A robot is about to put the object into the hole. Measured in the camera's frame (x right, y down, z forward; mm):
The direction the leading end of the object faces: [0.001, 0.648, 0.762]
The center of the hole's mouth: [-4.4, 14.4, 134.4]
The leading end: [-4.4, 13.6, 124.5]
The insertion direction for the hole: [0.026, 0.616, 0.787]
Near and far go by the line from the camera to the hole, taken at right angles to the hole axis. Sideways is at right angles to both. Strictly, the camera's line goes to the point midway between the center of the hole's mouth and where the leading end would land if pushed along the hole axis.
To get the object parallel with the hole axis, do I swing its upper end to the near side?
Yes
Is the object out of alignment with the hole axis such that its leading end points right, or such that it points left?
Left
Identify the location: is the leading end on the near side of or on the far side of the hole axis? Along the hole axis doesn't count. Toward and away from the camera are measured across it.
Near side
